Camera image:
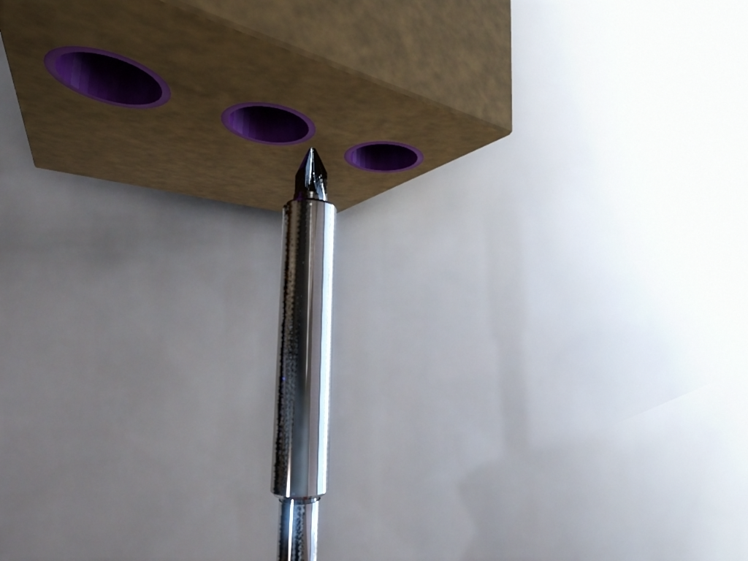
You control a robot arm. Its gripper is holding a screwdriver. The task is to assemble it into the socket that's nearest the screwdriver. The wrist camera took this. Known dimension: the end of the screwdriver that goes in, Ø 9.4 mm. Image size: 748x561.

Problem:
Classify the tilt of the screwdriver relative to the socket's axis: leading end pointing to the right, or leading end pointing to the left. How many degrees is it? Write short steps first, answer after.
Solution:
Leading end at [312, 148]
50 mm back along its center line: [302, 434]
If it were straight, that would be at [298, 431]
The difference has a component of 2.4 px to the right
At about 6.09 px/mm, that's 2.4 / 6.09 = 0.4 mm
Its rear end leans asin(0.4 / 50) = 0° that way
=> 0°
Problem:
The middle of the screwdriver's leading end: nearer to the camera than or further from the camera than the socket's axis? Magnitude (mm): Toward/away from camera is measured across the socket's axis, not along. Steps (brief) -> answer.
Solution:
Leading end at [312, 148], socket at [269, 125]
Gap along the axis ≈ 5.4 mm
Pushed straight in, it lands at [313, 120]
Its miss has a component of 10.2 px nearer to the camera
Scale that way ≈ 2.43 px/mm
Offset = 10.2 / 2.43 = 4.2 mm
=> Nearer, 4.2 mm
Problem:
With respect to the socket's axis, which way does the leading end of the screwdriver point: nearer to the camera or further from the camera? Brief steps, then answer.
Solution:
If it were straight, the screwdriver would be seen about 67° from end-on
It's seen about 64° from end-on
Its rear end leans 67 - 64 = 3° nearer to the camera, so its leading end points further from the camera
=> Further
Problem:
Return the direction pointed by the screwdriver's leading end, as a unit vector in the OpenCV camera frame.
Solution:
[0.01, -0.98, 0.18]
